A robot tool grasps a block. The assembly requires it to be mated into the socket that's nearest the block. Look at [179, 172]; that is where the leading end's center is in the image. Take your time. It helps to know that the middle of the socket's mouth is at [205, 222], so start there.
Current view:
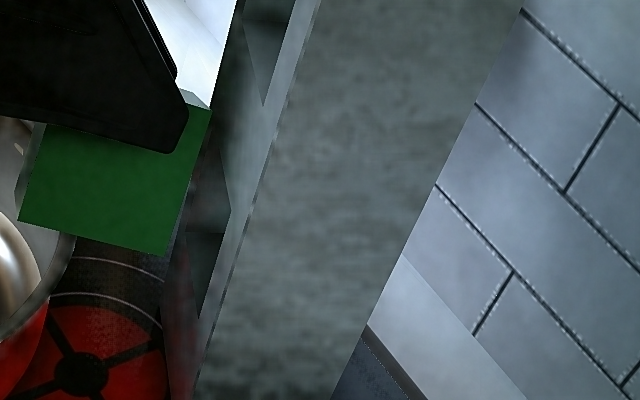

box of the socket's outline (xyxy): [184, 121, 231, 320]
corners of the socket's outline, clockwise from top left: [213, 121], [231, 211], [198, 320], [184, 232]
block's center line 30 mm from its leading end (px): [64, 140]
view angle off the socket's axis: 77 degrees
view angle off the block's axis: 77 degrees
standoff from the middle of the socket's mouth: 8.3 mm
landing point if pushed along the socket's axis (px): [210, 173]

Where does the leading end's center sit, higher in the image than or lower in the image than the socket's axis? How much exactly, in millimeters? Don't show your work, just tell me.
higher, 12.9 mm

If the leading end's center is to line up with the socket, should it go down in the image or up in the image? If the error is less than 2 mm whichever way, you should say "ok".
down

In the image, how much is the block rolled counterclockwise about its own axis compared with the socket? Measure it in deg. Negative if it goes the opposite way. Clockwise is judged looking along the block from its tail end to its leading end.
+32

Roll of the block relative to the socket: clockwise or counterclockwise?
counterclockwise

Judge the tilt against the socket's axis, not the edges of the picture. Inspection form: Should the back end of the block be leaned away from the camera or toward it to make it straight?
The back end should be leaned 3° away from the camera.

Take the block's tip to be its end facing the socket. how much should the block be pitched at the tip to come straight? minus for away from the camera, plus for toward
+3°

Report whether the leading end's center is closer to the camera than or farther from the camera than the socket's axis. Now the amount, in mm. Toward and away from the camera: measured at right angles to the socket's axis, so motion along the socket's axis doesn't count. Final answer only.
closer, 3.0 mm

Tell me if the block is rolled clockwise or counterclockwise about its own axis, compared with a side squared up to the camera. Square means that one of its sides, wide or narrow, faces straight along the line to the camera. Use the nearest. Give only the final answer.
clockwise

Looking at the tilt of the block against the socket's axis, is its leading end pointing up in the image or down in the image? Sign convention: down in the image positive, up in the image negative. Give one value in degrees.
+13
